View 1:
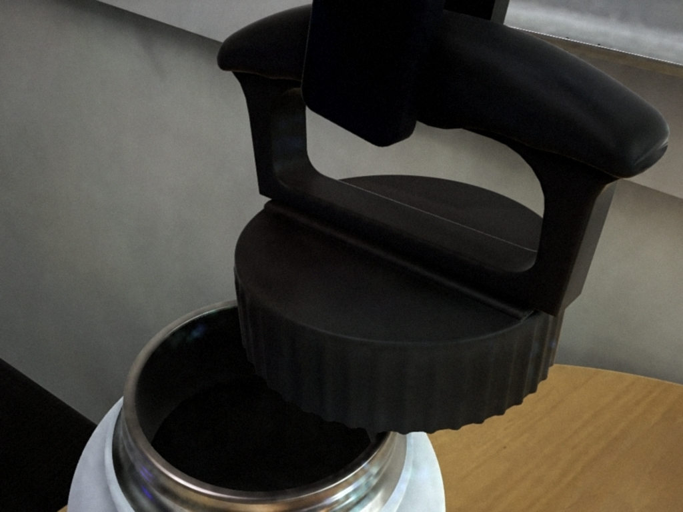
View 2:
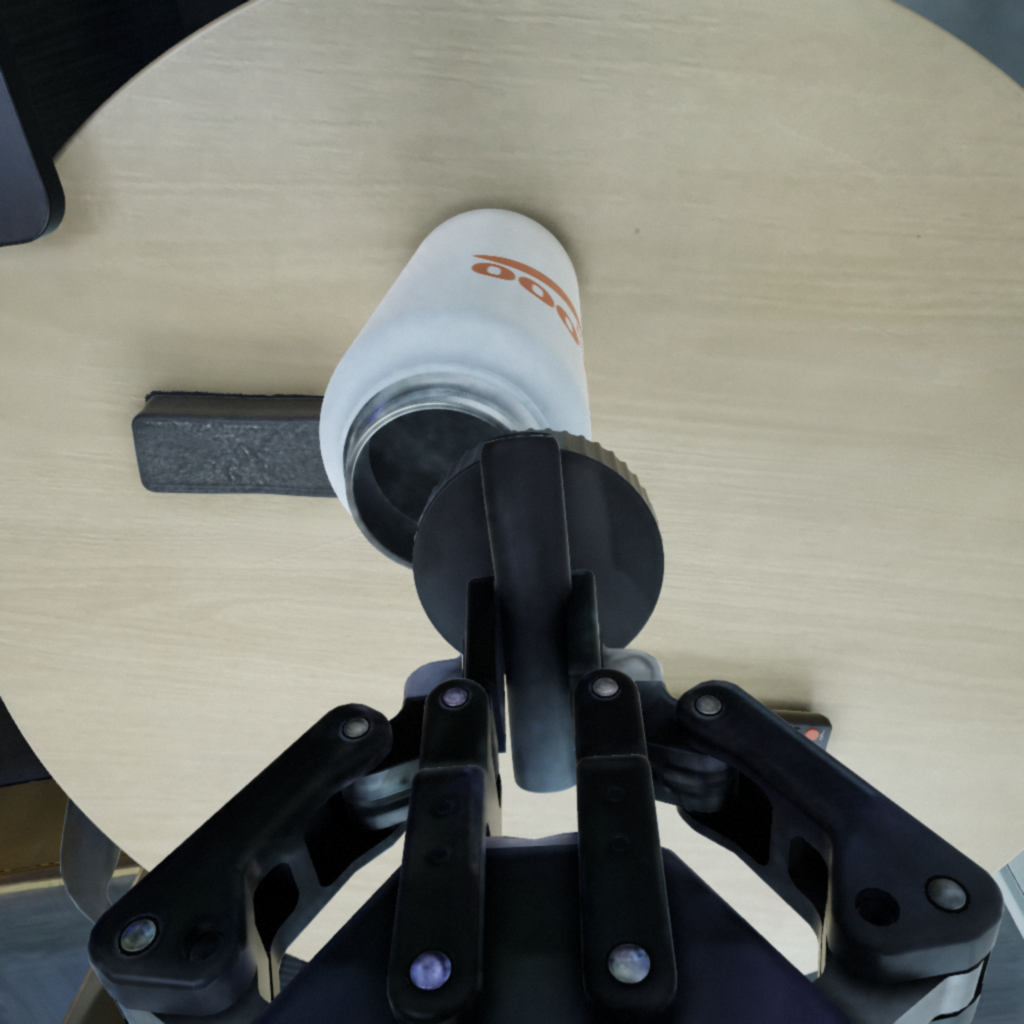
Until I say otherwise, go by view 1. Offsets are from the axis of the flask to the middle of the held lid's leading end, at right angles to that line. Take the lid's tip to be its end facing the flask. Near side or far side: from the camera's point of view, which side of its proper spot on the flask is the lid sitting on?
Far side

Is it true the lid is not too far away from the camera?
No

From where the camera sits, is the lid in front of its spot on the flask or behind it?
behind

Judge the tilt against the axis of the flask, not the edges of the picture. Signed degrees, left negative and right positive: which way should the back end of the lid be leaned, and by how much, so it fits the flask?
+6°

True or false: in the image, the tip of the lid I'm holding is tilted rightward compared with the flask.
True

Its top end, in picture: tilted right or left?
left

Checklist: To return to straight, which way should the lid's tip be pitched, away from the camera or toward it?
The tip should be pitched 5° away from the camera.

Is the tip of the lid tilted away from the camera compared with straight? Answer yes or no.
no

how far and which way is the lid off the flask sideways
27.6 mm right

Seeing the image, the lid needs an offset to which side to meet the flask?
The left

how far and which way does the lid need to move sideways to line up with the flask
27.6 mm left
